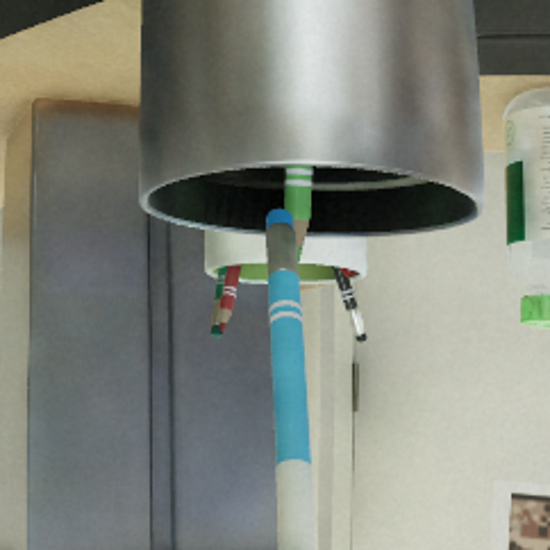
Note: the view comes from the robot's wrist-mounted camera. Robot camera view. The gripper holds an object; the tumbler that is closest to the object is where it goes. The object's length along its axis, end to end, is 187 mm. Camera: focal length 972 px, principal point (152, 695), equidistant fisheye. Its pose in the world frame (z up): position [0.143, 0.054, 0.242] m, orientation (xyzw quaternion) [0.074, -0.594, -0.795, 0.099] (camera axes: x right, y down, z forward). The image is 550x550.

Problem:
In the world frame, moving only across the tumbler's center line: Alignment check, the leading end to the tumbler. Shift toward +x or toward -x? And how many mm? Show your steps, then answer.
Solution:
Move to the right ≈ 7.5 mm, along [-0.92, -0.38, 0.00]
Move away from the viewer ≈ 0.1 mm, along [-0.38, 0.92, 0.00]
x: 7.5 × -0.92 + 0.1 × -0.38 = -6.9 mm
So: -x, 6.9 mm
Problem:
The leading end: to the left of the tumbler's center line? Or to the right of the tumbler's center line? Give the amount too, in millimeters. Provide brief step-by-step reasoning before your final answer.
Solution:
Leading end at (279, 215), tumbler at (311, 206)
Gap along the axis ≈ 2.2 mm
Pushed straight in, it lands at (279, 206)
Its miss has a component of 32.9 px to the left
Scale that way ≈ 4.36 px/mm
Offset = 32.9 / 4.36 = 7.5 mm
So: Left, 7.5 mm
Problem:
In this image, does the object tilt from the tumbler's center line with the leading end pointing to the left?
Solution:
Yes
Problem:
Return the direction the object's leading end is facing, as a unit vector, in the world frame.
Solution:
[-0.15, 0.51, -0.85]
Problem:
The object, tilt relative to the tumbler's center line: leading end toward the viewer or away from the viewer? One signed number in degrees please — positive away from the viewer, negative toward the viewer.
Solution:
32
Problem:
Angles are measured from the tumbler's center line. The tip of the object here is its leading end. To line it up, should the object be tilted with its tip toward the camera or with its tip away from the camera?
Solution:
Tilt it 32° with its tip toward the camera.
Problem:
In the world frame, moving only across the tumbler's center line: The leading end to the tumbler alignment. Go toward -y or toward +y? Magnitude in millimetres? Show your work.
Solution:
Move to the right ≈ 7.5 mm, along [-0.92, -0.38, 0.00]
Move away from the viewer ≈ 0.1 mm, along [-0.38, 0.92, 0.00]
y: 7.5 × -0.38 + 0.1 × 0.92 = -2.8 mm
So: -y, 2.8 mm
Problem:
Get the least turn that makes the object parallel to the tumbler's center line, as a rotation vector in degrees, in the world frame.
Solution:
[-31, -9, 0]
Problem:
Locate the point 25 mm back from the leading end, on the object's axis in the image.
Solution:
(284, 296)
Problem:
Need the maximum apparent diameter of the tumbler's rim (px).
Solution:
330 px
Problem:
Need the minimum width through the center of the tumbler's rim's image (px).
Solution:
69 px
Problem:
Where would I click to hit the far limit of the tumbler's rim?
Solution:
(309, 236)
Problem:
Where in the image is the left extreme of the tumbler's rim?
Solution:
(147, 207)
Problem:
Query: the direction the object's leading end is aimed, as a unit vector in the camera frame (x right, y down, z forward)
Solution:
[0.02, -0.96, 0.27]
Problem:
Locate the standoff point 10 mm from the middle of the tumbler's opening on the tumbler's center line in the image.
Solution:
(312, 248)
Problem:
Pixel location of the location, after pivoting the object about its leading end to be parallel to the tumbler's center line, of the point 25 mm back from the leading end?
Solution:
(279, 319)
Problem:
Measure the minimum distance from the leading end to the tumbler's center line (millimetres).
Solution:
7.5 mm
